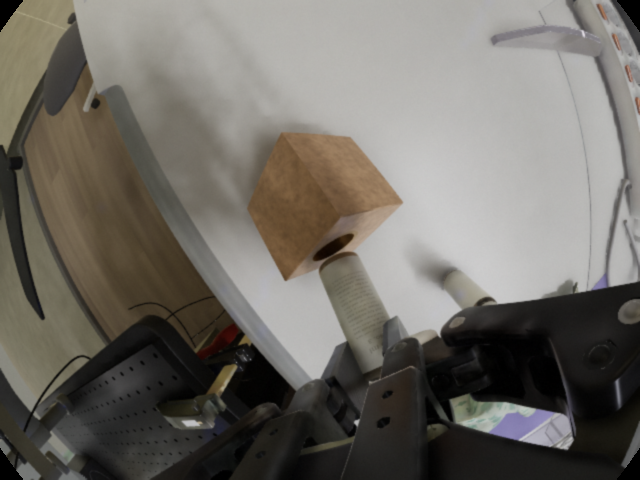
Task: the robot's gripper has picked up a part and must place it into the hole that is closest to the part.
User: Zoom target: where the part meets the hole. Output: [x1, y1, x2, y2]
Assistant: [270, 200, 460, 390]
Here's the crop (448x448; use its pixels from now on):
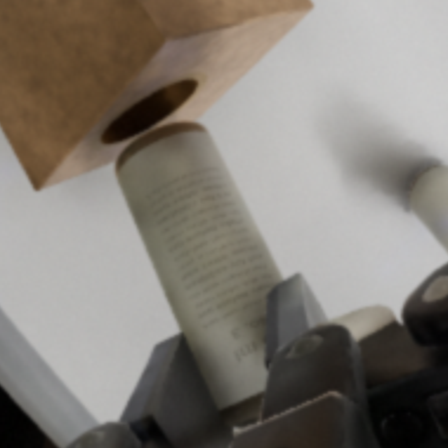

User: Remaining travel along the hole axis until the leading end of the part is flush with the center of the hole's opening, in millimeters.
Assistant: 8.5 mm

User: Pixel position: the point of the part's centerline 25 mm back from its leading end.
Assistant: [203, 243]

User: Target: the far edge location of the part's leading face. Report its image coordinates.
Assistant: [169, 165]

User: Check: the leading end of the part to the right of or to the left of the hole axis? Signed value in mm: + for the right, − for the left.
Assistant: -2.4

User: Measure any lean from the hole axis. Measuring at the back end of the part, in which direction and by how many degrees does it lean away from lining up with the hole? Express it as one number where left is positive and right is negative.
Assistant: +6°

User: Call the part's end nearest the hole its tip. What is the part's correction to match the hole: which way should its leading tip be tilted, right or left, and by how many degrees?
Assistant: Left, 6 degrees

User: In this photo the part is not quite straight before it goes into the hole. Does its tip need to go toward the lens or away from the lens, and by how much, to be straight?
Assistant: Toward the lens, 14°

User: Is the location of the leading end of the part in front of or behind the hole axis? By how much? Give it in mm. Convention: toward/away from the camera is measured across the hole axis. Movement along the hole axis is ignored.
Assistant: Hard to tell from this view: probably between 4.0 mm in front and 6.0 mm behind. A closer look or another angle would help.

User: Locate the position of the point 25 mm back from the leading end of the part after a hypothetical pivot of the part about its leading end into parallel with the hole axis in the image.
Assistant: [217, 240]

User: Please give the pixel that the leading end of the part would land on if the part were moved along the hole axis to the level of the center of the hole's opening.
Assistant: [140, 117]

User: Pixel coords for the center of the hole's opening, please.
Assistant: [149, 112]

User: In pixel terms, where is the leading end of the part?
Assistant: [159, 148]

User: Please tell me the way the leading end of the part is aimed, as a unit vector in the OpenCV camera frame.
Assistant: [-0.35, -0.78, 0.51]
